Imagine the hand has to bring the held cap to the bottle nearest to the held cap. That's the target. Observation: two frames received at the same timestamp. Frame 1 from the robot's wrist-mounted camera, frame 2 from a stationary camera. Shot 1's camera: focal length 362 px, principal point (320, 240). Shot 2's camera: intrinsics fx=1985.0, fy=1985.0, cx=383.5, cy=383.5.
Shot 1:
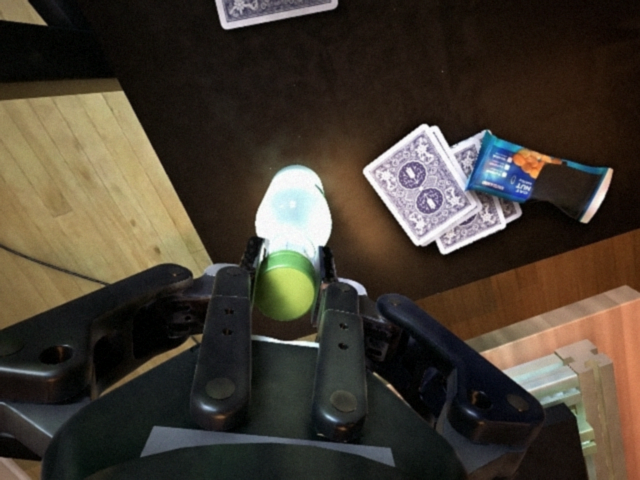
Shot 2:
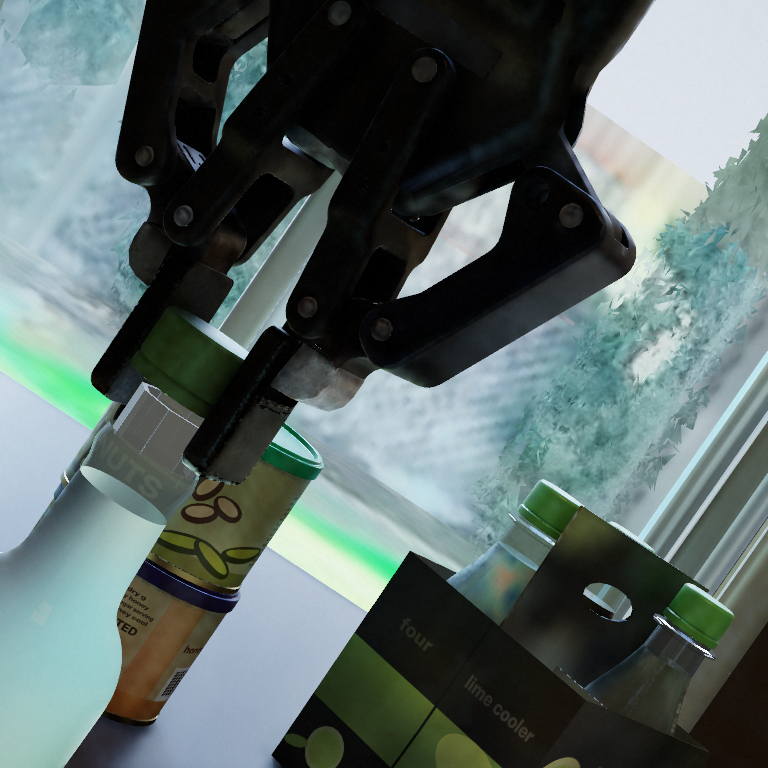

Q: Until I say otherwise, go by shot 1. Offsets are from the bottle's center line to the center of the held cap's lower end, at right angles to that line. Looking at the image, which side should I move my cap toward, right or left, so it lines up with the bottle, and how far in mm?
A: Right, 1.6 mm
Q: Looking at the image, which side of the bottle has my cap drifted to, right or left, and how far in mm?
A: Left, 1.6 mm
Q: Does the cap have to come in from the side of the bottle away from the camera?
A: Yes
